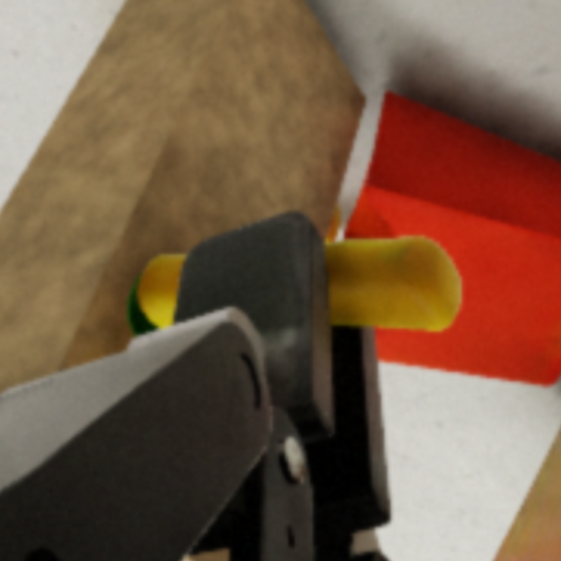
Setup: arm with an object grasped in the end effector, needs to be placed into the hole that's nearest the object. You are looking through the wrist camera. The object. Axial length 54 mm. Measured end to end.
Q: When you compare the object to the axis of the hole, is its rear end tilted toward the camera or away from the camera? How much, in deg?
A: Toward, 0.7 degrees

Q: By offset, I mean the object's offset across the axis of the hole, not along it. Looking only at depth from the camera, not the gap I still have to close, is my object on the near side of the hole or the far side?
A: It's on the near side.

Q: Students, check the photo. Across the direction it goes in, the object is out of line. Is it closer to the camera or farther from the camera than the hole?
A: Closer

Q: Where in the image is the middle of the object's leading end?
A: (155, 295)

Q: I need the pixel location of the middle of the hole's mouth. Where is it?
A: (157, 315)

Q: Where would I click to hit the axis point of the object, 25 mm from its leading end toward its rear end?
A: (275, 291)

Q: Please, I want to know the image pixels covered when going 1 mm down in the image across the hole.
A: 6.0

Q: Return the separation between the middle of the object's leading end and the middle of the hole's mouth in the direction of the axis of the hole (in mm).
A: 0.9 mm

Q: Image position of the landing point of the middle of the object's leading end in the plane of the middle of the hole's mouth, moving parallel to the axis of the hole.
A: (151, 295)
